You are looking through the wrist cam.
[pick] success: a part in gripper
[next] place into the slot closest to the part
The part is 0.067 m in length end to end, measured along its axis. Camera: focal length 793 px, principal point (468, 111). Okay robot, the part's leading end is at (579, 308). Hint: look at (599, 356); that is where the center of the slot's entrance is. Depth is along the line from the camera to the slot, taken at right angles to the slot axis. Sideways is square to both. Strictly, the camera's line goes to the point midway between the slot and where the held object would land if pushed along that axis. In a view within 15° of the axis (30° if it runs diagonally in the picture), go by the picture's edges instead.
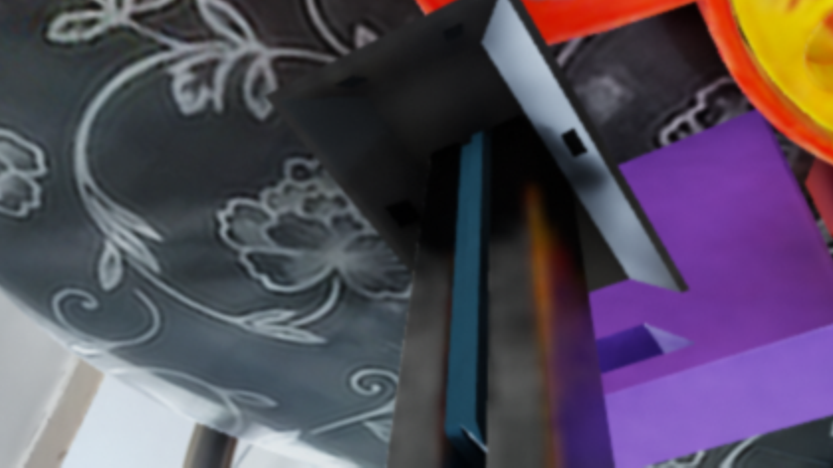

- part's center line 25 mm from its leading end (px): (516, 217)
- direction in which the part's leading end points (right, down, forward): [0.50, 0.73, 0.46]
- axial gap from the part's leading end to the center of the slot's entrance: 26 mm
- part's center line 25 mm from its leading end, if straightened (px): (514, 220)

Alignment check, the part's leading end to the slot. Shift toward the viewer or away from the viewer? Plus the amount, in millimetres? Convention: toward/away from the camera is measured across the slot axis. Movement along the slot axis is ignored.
12 mm away

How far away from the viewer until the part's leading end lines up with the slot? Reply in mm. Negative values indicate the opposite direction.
+12

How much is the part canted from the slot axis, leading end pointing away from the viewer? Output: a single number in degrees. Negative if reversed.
-1

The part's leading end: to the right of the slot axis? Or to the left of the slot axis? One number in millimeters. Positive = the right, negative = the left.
+2

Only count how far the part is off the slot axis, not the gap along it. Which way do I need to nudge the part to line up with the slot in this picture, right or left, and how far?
Left, 2 mm

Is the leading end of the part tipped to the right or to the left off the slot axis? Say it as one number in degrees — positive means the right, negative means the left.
-1

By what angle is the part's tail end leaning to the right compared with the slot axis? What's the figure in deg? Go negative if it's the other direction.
+1
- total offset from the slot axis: 12 mm
